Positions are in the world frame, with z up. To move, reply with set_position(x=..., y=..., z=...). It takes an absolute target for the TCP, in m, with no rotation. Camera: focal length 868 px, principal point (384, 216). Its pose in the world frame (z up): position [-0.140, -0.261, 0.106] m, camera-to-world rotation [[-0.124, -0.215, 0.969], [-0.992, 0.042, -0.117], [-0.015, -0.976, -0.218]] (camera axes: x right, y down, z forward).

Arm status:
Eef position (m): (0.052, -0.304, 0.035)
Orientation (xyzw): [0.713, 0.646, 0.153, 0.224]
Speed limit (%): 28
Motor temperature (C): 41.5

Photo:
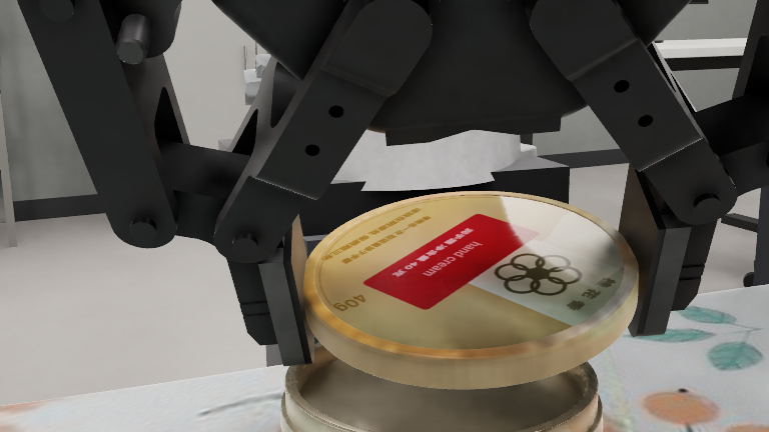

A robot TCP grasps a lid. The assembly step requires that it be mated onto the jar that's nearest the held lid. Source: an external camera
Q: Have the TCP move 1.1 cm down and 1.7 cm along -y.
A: set_position(x=0.052, y=-0.321, z=0.024)

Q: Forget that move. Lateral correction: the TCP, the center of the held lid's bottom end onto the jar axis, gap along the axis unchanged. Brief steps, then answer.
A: Now at (0.052, -0.304, 0.035)
Move by (0.000, 0.006, 0.000)
x: 0.052 + 0.000 = 0.052
y: -0.304 + 0.006 = -0.298
z: 0.035 + 0.000 = 0.035
Final answer: set_position(x=0.052, y=-0.298, z=0.035)
